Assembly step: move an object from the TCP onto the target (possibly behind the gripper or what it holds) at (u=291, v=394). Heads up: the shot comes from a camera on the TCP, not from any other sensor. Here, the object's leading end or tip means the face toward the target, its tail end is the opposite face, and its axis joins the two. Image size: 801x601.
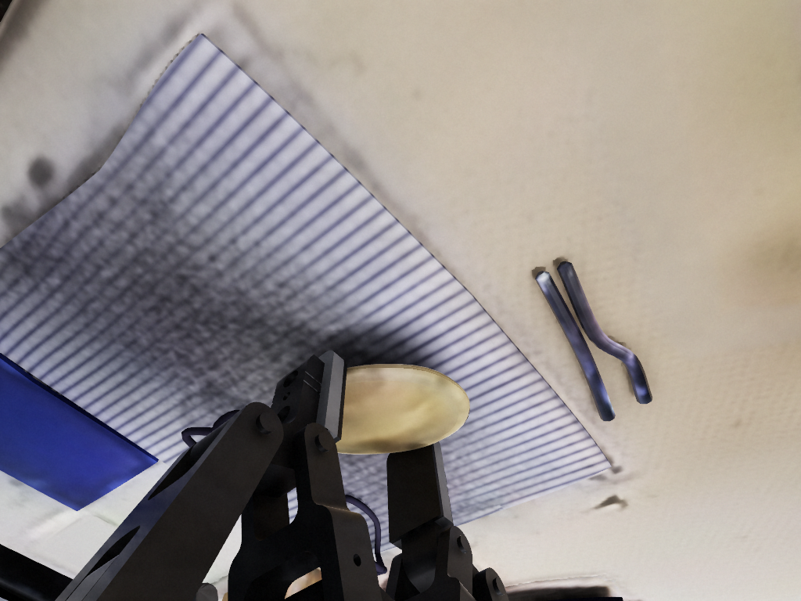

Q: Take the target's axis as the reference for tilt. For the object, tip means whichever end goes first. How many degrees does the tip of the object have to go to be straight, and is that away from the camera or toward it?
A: 9°, away from the camera
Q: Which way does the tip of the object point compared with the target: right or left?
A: Right
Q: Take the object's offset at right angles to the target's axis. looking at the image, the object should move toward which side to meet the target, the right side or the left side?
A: the left side
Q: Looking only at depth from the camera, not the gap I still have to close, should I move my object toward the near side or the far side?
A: Toward the far side.
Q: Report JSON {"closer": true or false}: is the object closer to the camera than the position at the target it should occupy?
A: {"closer": true}
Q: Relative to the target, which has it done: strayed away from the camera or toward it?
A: toward
